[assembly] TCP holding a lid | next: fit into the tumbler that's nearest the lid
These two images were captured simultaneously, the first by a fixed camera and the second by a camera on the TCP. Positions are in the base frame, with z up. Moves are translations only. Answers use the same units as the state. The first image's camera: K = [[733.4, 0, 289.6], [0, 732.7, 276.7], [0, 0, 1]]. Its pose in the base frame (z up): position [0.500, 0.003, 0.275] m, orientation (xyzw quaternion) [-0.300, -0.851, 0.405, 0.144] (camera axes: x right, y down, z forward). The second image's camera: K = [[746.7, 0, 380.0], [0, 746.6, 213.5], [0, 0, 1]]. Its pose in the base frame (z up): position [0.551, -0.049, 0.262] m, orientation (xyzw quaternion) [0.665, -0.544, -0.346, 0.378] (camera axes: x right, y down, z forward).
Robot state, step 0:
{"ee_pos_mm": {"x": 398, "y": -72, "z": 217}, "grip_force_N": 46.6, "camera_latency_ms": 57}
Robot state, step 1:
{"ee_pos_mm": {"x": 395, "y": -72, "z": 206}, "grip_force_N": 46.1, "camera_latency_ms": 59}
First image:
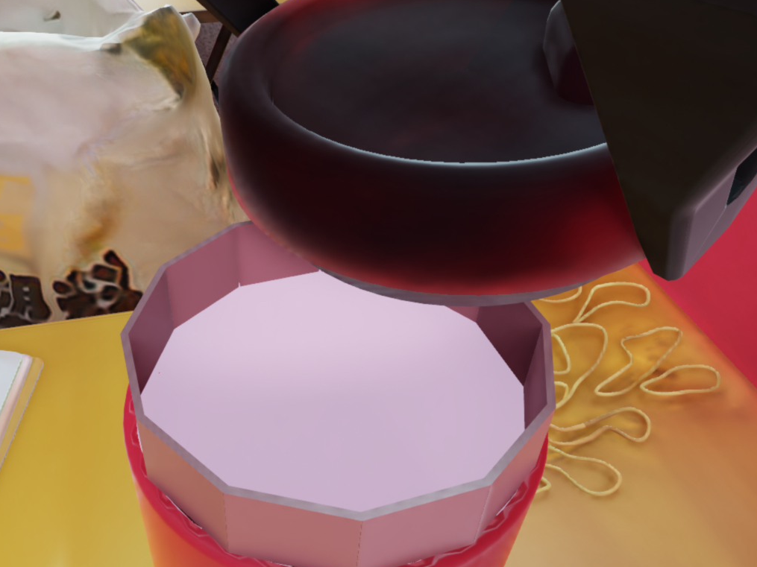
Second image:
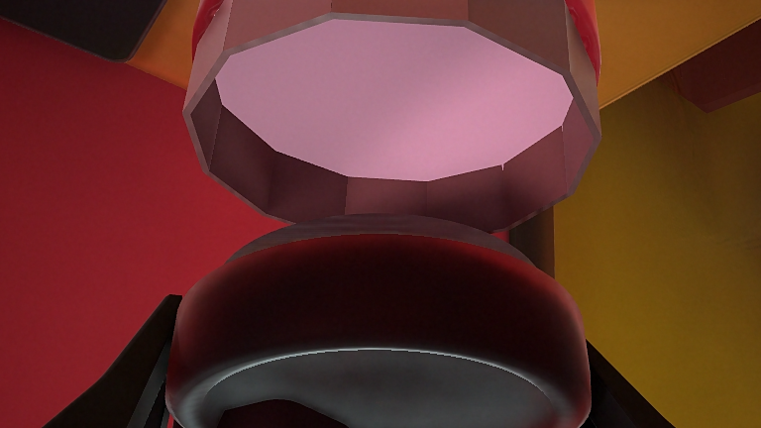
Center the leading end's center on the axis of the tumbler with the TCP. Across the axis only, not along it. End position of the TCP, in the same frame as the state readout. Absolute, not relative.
{"x": 428, "y": -68, "z": 206}
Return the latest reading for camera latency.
59 ms
